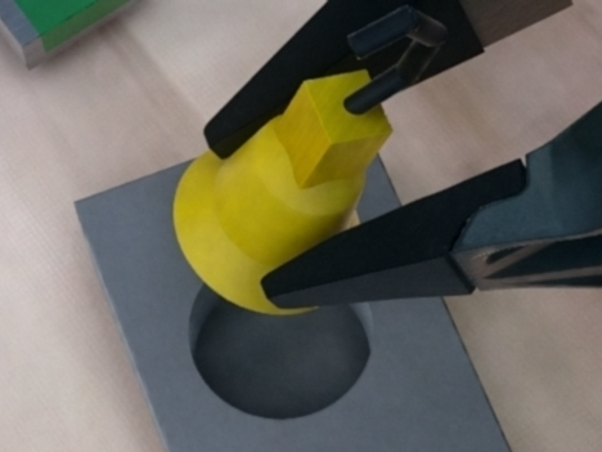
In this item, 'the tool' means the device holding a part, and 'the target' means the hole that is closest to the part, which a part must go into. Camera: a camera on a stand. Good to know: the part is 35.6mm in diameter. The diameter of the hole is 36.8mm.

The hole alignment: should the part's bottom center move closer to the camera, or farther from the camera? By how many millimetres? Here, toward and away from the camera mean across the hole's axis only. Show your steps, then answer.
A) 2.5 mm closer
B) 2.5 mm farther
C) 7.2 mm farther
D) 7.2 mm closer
Bottom at [268, 225], hole at [280, 330]
Gap along the axis ≈ 37.8 mm
Pushed straight in, it lands at [272, 296]
Its miss has a component of 34.2 px farther from the camera
Scale that way ≈ 4.73 px/mm
Offset = 34.2 / 4.73 = 7.2 mm
=> D
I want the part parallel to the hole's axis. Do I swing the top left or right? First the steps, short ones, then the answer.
Bottom at [268, 225]
50 mm back along its center line: [363, 83]
If it were straight, that would be at [261, 104]
The difference has a component of 104.5 px right
At about 6.34 px/mm, that's 104.5 / 6.34 = 16.5 mm
Its top leans asin(16.5 / 50) = 19° that way, so its bottom points left
=> Left
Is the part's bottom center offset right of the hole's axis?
No
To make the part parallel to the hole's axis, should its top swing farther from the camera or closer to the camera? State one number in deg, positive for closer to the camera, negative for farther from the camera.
5
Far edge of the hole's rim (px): [275, 244]
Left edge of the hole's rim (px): [188, 335]
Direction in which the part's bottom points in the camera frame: [-0.33, 0.41, 0.85]
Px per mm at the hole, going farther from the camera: 4.8
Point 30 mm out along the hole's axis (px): [278, 277]
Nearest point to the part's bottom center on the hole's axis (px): [277, 262]
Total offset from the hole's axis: 7.3 mm
